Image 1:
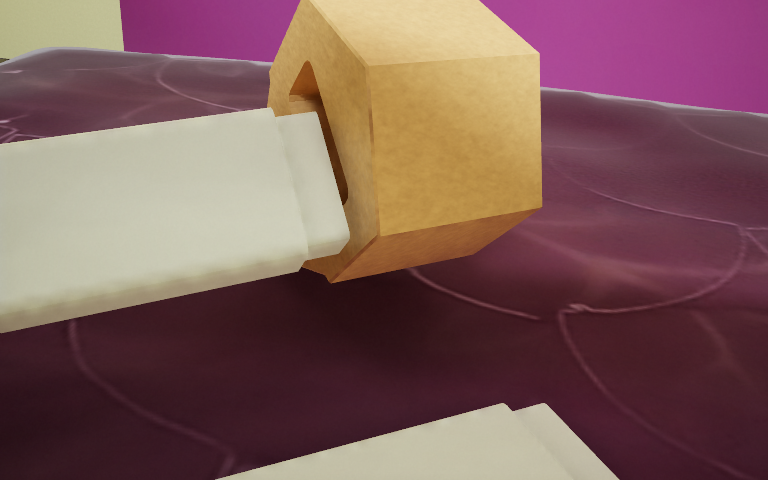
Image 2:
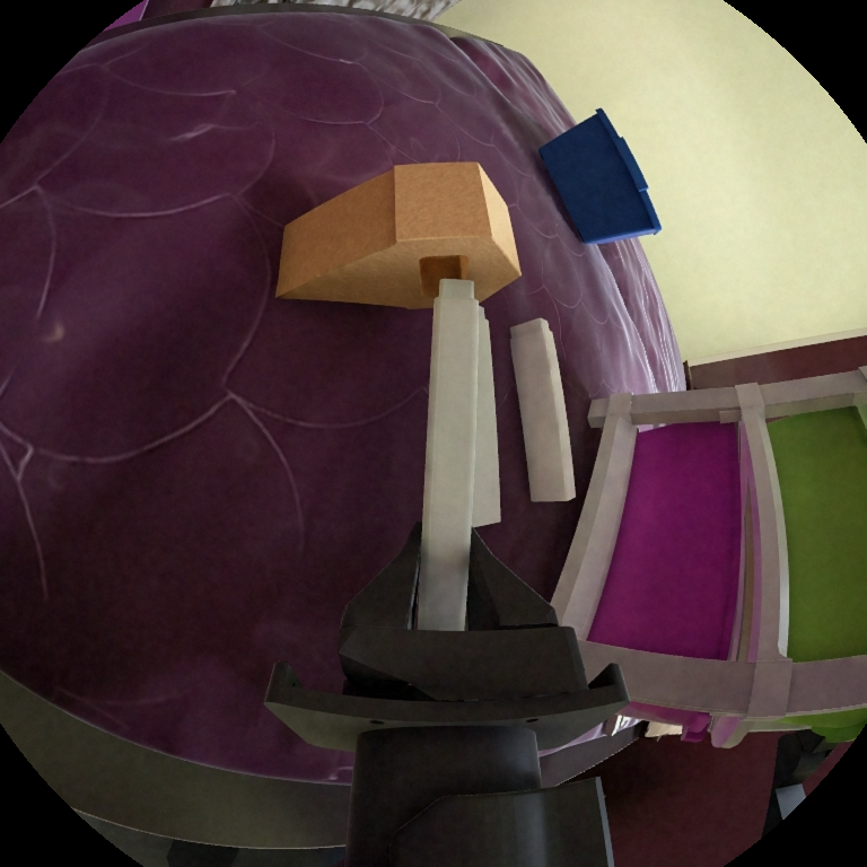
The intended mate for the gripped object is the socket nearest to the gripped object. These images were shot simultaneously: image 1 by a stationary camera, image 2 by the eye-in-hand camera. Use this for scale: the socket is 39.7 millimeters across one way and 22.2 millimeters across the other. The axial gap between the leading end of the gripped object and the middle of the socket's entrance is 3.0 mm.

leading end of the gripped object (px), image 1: (326, 183)
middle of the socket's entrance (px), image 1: (316, 143)
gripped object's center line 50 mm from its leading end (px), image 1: (119, 219)
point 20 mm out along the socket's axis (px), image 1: (242, 152)
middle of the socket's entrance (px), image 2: (443, 278)
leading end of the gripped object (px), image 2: (454, 295)
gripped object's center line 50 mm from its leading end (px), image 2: (451, 389)
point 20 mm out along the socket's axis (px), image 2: (446, 315)
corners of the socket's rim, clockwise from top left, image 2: (418, 257), (469, 254), (463, 295), (421, 298)
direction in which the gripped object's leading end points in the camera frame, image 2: [0.05, -0.99, 0.11]
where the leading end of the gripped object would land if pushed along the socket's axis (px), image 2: (454, 290)
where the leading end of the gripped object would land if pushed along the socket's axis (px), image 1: (337, 182)
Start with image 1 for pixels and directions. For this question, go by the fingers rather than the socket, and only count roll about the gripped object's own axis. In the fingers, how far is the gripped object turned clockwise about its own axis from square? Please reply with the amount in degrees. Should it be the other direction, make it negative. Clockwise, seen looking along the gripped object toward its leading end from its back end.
-0.8
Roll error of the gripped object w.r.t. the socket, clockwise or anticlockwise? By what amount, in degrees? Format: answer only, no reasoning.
clockwise, 1.5 degrees
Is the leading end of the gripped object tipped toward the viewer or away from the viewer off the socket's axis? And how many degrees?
toward, 6.4 degrees
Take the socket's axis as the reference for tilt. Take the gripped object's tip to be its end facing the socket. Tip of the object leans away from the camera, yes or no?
No
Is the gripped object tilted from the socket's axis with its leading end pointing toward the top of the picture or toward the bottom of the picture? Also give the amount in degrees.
up, 1.8 degrees
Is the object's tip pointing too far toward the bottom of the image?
No
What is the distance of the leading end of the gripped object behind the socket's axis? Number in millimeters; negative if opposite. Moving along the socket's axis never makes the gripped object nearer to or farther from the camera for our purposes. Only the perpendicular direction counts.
-11
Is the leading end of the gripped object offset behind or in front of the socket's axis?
in front
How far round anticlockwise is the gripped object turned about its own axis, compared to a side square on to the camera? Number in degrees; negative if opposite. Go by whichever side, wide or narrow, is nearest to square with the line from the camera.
18.4
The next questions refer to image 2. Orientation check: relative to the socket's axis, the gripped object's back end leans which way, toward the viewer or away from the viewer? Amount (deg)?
toward, 1.2 degrees
